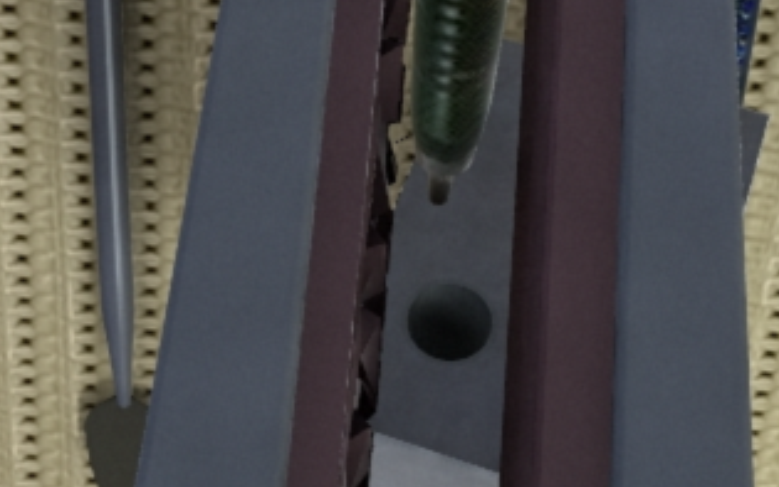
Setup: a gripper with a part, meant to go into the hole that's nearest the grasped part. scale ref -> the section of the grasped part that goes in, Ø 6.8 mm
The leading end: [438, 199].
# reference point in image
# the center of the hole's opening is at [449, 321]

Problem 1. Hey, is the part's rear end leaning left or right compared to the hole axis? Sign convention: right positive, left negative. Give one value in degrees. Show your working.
Leading end at [438, 199]
20 mm back along its center line: [451, 68]
If it were straight, that would be at [446, 65]
The difference has a component of 4.9 px right
At about 12.99 px/mm, that's 4.9 / 12.99 = 0.4 mm
Its rear end leans asin(0.4 / 20) = 1° that way, so its leading end points left
So: 1
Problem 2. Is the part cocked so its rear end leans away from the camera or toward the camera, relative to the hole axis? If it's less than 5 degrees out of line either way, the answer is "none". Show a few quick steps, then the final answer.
Leading end at [438, 199]
20 mm back along its center line: [451, 68]
If it were straight, that would be at [446, 65]
The difference has a component of 2.6 px toward the camera
At about 10.53 px/mm, that's 2.6 / 10.53 = 0.2 mm
Its rear end leans asin(0.2 / 20) = 1° that way, so its leading end points away from the camera
So: none
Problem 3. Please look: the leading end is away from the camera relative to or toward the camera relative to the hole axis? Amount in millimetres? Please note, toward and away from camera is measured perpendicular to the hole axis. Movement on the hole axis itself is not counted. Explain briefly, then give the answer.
Leading end at [438, 199], hole at [449, 321]
Gap along the axis ≈ 25.4 mm
Pushed straight in, it lands at [430, 329]
Its miss has a component of 8.7 px toward the camera
Scale that way ≈ 8.98 px/mm
Offset = 8.7 / 8.98 = 1.0 mm
So: Toward, 1.0 mm
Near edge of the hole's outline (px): [447, 361]
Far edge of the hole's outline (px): [452, 283]
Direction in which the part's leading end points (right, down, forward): [-0.06, 0.57, 0.82]
